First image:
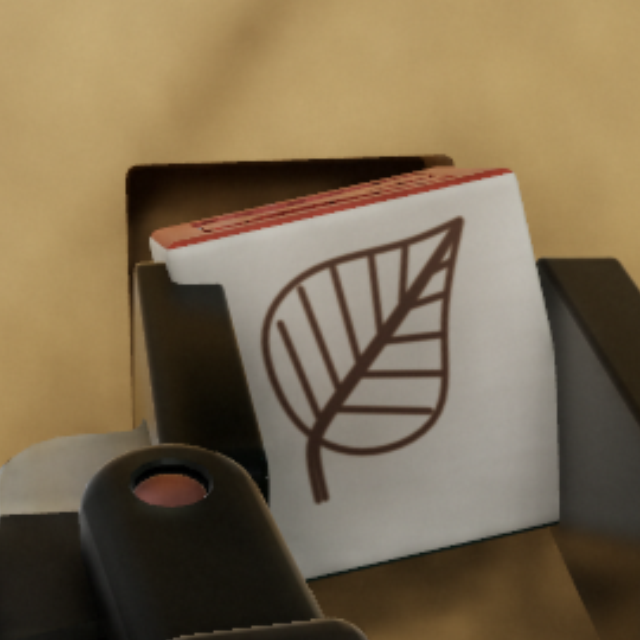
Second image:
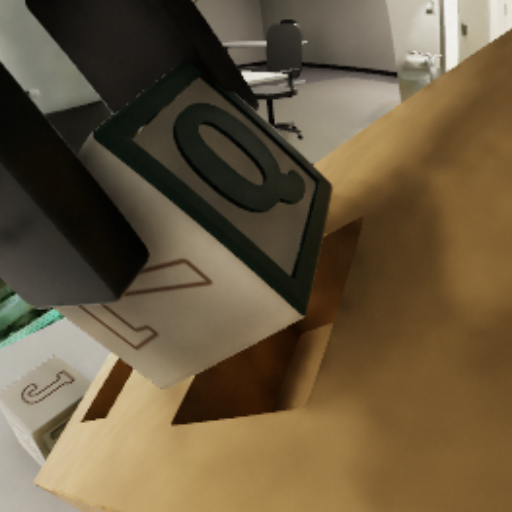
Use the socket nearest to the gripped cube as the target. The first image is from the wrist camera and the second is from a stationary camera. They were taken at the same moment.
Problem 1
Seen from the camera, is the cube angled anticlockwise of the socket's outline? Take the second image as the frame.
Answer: Yes
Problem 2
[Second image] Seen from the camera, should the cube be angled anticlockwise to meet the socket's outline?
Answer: No
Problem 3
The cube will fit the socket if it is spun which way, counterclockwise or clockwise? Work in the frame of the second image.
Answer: clockwise
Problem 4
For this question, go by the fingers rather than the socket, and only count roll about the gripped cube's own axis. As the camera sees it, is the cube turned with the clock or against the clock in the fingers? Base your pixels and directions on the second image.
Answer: against
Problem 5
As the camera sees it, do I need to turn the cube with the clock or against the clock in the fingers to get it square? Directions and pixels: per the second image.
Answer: with
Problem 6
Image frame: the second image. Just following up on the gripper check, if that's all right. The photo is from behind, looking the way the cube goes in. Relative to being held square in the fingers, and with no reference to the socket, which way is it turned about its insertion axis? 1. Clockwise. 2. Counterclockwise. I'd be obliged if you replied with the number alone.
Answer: 2
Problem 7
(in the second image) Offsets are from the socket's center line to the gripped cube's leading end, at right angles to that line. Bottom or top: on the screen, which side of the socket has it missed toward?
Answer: top
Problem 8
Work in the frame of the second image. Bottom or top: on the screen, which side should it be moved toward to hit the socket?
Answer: bottom
